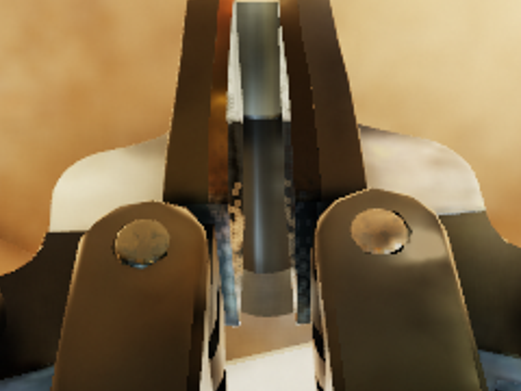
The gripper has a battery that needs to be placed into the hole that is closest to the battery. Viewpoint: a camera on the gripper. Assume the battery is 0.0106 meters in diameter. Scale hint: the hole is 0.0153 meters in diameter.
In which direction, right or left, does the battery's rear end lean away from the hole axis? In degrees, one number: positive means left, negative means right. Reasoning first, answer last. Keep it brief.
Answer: Leading end at (266, 259)
30 mm back along its center line: (261, 80)
If it were straight, that would be at (259, 80)
The difference has a component of 2.3 px right
At about 7.14 px/mm, that's 2.3 / 7.14 = 0.3 mm
Its rear end leans asin(0.3 / 30) = 1° that way, so its leading end points left
So: -1
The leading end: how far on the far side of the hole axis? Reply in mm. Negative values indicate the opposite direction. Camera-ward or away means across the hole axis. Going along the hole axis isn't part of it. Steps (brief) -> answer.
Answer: Leading end at (266, 259), hole at (270, 288)
Gap along the axis ≈ 7.7 mm
Pushed straight in, it lands at (268, 298)
Its miss has a component of 9.7 px closer to the camera
Scale that way ≈ 3.61 px/mm
Offset = 9.7 / 3.61 = 2.7 mm
So: -2.7
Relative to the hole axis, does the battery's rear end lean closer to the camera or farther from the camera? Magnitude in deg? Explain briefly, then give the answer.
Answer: If it were straight, the battery would be seen about 56° from end-on
It's seen about 56° from end-on
Its rear end leans 56 - 56 = 0°
So: 0 deg
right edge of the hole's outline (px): (317, 286)
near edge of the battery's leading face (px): (267, 278)
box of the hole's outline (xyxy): [224, 262, 316, 317]
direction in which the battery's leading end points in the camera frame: [0.04, 0.87, 0.48]
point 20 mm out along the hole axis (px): (266, 182)
